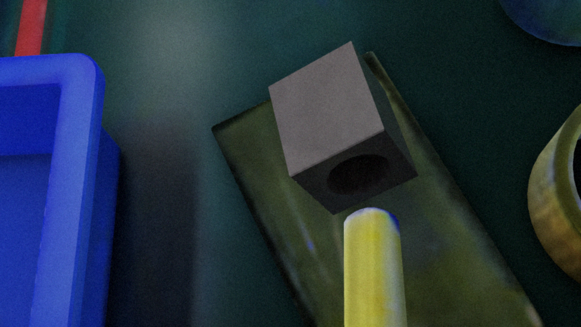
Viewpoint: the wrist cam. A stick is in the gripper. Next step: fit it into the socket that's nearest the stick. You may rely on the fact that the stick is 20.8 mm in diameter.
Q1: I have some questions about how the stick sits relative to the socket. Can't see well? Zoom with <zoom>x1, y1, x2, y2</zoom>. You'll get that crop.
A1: <zoom>210, 77, 460, 327</zoom>
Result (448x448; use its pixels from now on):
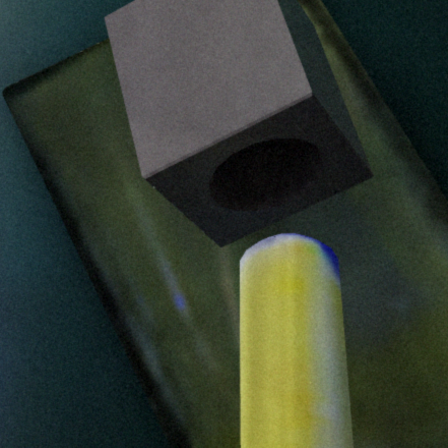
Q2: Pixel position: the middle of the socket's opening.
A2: [267, 176]
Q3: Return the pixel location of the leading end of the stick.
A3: [288, 254]
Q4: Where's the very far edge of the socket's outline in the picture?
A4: [277, 206]
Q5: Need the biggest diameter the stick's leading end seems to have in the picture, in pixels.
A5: 83
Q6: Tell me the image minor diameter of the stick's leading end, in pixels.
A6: 50
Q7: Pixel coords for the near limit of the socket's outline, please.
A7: [256, 142]
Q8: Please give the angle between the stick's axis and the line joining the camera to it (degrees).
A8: 53
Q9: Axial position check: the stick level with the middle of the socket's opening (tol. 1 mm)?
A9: No
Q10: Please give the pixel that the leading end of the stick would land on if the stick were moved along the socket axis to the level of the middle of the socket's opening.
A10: [266, 186]
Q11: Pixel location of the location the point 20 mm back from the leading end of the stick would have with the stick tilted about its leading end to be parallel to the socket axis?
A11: [314, 336]
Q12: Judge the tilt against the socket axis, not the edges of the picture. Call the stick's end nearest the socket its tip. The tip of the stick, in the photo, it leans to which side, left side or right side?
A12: right
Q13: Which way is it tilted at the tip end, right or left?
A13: right
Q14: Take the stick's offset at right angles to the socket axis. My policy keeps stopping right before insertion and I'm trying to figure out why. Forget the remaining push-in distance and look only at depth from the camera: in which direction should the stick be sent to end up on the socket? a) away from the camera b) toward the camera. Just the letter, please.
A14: b
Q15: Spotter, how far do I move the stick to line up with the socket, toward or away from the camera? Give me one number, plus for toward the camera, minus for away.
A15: +3.7 mm
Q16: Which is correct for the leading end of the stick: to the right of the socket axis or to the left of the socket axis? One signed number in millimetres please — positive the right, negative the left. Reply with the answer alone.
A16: -0.9
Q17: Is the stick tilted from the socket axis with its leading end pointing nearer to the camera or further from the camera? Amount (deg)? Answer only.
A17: 9 deg further
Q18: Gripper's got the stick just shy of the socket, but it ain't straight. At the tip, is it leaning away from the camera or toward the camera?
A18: Away
